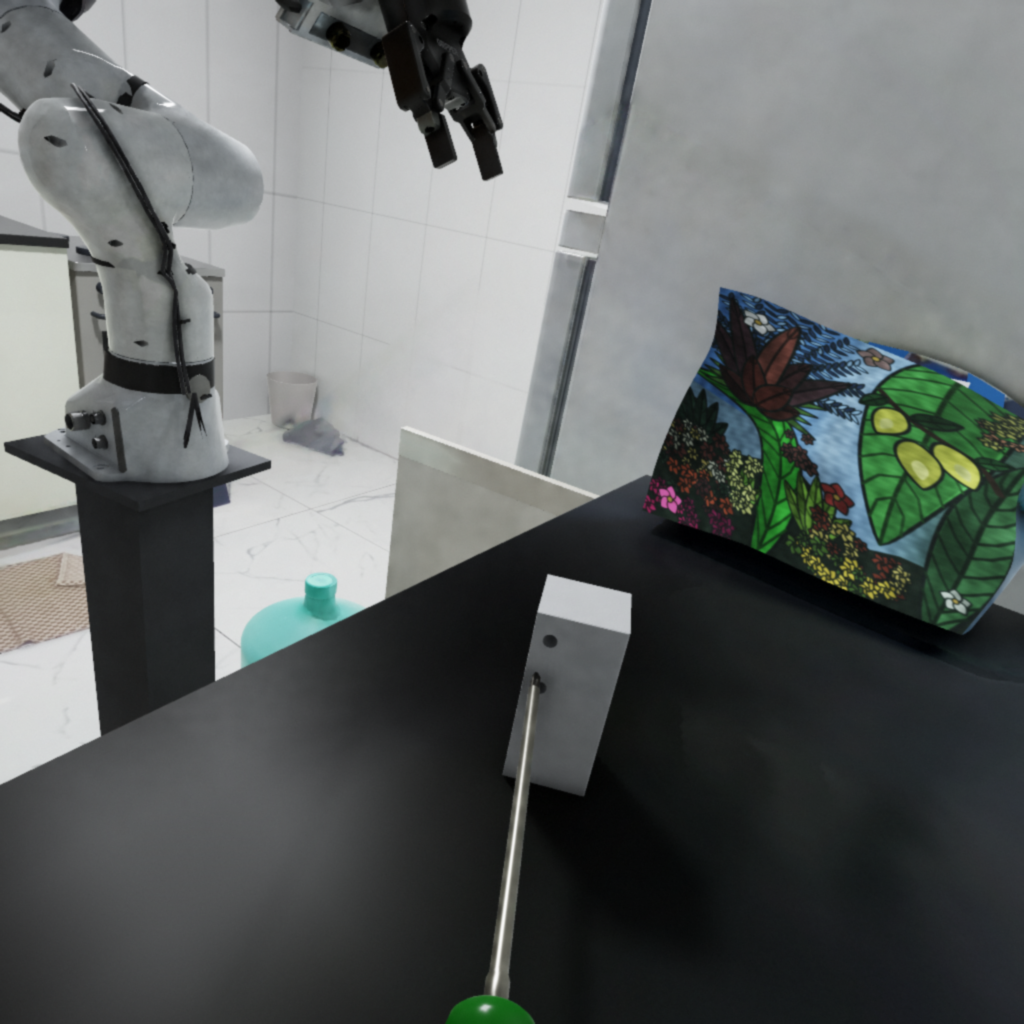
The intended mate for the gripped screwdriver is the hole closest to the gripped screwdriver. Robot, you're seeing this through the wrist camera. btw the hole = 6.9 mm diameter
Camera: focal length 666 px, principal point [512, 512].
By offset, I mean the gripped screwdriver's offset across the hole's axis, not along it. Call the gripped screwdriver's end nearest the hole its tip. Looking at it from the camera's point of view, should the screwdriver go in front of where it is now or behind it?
behind

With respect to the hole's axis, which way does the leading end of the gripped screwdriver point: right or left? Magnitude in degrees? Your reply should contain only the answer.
4° left

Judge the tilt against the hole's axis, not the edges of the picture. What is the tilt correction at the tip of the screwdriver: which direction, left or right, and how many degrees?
Right, 4°

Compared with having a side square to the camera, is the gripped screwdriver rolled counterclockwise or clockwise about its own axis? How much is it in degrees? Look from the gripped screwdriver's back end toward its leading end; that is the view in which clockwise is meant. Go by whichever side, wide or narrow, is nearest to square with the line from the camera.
10° clockwise

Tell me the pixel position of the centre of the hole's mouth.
[539, 687]

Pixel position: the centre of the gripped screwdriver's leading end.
[536, 672]

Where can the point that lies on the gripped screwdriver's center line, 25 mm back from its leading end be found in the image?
[531, 707]

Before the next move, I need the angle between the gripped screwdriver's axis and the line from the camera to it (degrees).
36

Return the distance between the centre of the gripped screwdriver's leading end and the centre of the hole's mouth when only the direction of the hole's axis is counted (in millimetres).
1

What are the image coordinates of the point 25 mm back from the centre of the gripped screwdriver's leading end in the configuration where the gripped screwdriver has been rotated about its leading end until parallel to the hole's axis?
[528, 707]

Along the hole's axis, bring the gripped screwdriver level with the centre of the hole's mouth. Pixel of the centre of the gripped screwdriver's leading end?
[536, 671]
